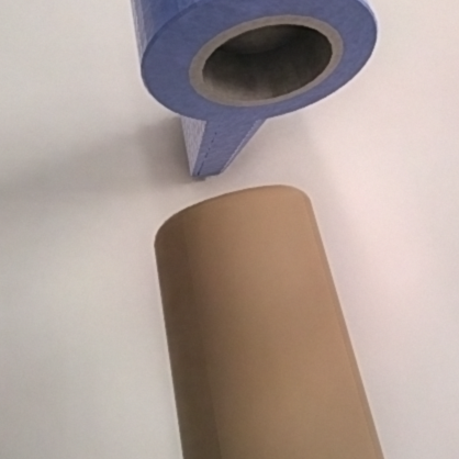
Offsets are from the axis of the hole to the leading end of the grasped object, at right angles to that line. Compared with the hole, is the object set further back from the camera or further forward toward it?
Further forward

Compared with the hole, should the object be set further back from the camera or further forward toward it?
Further back

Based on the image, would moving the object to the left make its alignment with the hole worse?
Yes

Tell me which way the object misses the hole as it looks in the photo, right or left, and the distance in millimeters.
Left, 12.8 millimeters

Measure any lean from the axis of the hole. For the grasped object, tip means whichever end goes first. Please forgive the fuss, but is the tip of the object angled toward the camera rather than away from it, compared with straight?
Yes
